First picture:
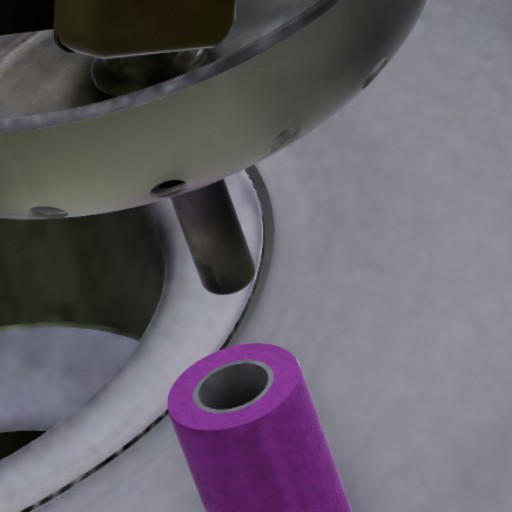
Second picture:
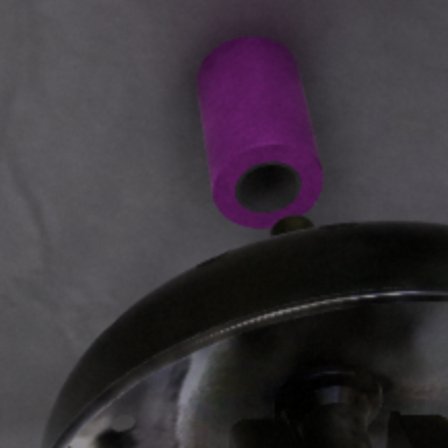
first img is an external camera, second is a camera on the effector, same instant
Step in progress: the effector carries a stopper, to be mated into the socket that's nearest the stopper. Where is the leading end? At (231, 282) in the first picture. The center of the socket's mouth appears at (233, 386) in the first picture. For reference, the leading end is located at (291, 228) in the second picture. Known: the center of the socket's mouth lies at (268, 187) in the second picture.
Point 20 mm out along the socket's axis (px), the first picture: (185, 256)
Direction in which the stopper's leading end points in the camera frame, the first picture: [0.24, 0.78, 0.57]
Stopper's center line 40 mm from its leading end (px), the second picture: (336, 445)
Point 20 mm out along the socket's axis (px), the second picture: (285, 279)
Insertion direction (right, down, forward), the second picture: [-0.03, -0.78, 0.63]
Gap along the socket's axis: 13.5 mm
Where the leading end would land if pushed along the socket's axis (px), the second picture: (279, 167)
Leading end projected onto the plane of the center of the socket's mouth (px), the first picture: (263, 369)

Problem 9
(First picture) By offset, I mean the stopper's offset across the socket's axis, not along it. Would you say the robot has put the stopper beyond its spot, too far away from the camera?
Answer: Yes

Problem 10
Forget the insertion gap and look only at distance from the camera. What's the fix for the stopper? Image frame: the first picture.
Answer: Move it toward the camera.

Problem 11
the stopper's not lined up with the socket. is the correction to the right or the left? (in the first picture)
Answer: to the left
